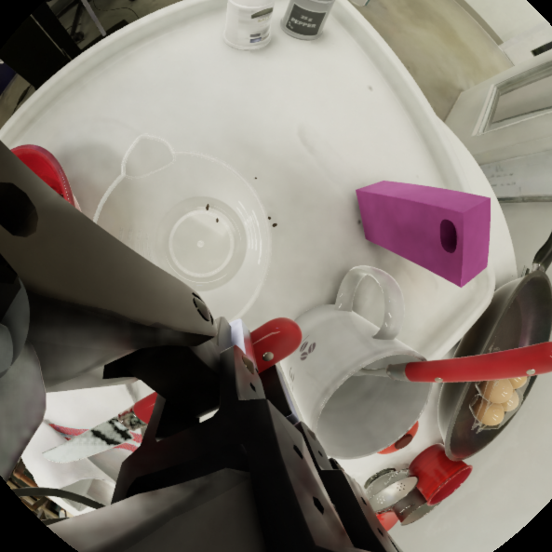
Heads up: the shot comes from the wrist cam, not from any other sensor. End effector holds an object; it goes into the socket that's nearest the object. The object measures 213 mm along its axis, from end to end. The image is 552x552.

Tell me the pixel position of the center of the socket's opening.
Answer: (448,236)

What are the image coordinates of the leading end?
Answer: (299,325)

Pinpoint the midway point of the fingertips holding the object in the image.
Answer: (242,356)

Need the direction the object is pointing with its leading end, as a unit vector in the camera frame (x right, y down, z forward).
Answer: [0.84, -0.53, 0.13]

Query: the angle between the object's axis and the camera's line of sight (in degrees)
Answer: 88°

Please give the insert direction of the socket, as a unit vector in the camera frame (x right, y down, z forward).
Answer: [0.91, -0.39, 0.15]

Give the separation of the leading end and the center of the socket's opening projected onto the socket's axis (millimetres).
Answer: 89.9 mm

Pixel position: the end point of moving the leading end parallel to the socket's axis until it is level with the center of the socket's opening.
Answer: (448,246)

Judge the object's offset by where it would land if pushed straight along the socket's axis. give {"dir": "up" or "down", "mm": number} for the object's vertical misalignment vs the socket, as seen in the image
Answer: {"dir": "down", "mm": 4.6}

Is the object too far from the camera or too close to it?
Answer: Too far from the camera, by 3.2 mm.

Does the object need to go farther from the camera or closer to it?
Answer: Closer to the camera, by 3.2 mm.

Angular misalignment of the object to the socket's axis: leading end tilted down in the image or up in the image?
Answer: up

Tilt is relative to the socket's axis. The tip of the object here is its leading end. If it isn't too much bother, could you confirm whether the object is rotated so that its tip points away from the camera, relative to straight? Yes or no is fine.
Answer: No

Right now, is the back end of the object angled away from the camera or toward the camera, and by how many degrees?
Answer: Away from the camera, 3 degrees

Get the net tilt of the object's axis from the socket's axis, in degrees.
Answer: 9°
